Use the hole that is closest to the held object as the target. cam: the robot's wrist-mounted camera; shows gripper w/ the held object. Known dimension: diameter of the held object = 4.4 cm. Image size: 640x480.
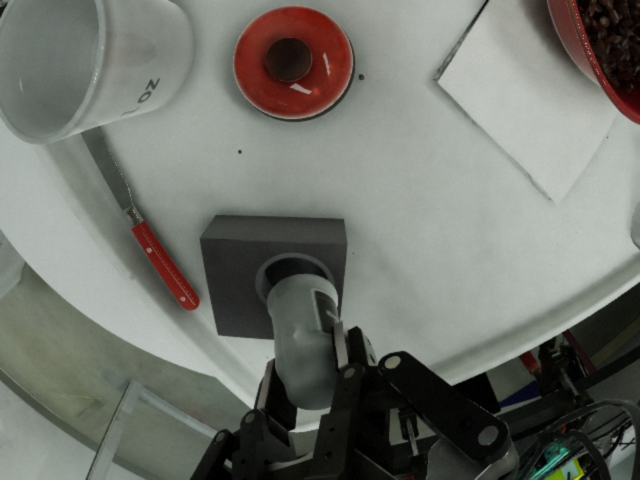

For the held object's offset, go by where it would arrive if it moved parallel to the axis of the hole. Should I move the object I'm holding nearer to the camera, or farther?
I should move it nearer.

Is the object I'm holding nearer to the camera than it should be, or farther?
It's farther than it should be.
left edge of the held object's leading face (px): (267, 301)
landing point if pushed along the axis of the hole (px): (303, 290)

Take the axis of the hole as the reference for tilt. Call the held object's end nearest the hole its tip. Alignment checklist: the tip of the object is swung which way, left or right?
left

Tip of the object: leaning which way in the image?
Left

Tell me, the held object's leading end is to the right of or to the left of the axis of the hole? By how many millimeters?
right, 5.8 mm

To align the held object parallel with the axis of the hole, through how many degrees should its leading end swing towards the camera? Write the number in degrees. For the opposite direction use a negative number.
-1
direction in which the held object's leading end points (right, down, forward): [-0.14, -0.50, 0.85]
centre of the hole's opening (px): (294, 287)
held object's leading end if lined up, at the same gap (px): (293, 298)
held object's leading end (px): (302, 301)
